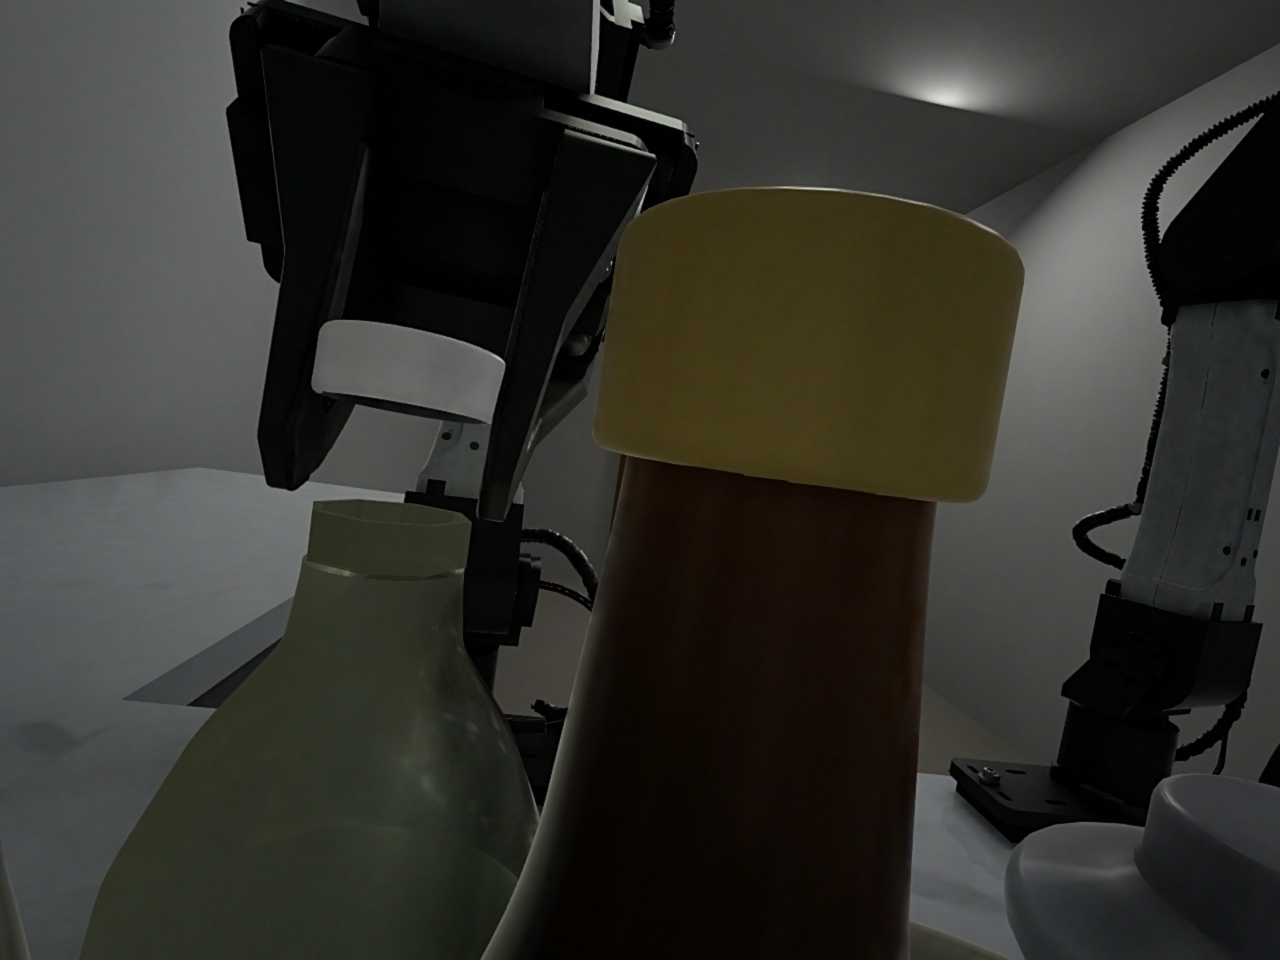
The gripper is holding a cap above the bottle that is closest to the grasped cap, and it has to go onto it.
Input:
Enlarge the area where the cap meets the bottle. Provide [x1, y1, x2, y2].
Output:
[260, 280, 540, 560]
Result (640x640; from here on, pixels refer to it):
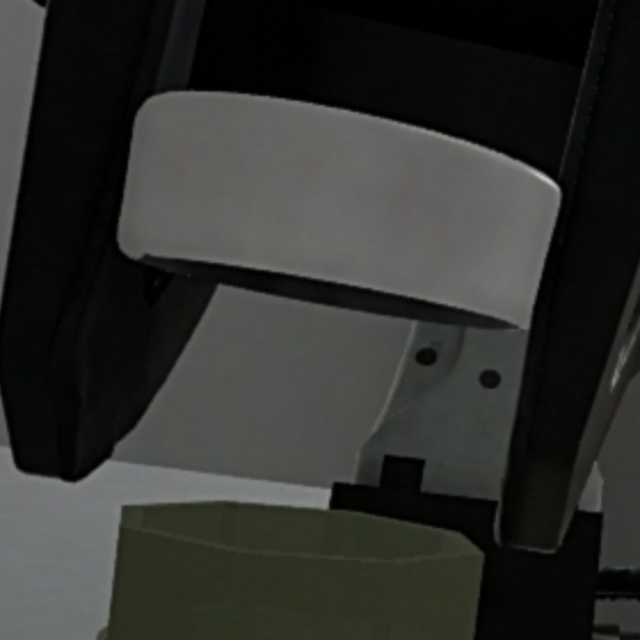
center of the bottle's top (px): (304, 529)
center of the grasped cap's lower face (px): (336, 297)
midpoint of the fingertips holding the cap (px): (297, 461)
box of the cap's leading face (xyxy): [114, 252, 540, 335]
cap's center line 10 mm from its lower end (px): (358, 168)
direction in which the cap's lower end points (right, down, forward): [-0.16, 0.99, -0.02]
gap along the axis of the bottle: 17 mm
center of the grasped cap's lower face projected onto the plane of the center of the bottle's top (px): (309, 517)
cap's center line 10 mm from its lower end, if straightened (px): (353, 166)
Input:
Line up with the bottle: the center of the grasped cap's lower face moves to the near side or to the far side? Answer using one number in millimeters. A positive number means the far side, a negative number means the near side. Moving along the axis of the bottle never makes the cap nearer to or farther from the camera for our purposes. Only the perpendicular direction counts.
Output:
-6
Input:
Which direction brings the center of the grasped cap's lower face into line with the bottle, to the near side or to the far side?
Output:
near side
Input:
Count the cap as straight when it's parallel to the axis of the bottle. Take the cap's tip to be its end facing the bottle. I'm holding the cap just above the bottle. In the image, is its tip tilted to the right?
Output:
No
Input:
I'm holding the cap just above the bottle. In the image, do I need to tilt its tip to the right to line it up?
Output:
Yes
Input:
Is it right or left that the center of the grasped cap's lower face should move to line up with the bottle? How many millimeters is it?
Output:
0 mm
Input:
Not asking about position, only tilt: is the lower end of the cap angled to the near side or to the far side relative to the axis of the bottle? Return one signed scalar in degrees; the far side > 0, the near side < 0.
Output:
-3.8
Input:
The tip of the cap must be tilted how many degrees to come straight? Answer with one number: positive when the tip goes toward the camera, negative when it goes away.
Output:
-3.8°
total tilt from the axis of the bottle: 4.5°
